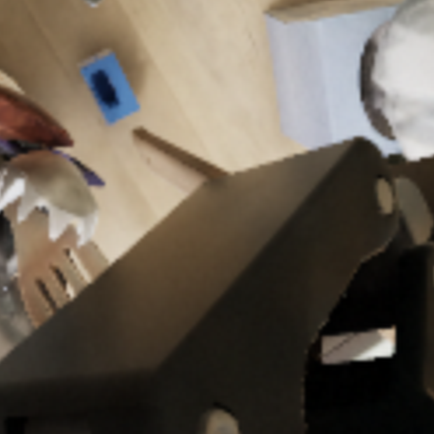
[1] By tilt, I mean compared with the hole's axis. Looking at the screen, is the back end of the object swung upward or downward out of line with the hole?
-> upward
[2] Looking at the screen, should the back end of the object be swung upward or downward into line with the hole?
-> downward
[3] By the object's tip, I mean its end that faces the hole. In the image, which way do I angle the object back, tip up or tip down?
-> Tip up
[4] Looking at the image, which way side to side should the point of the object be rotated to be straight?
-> Right
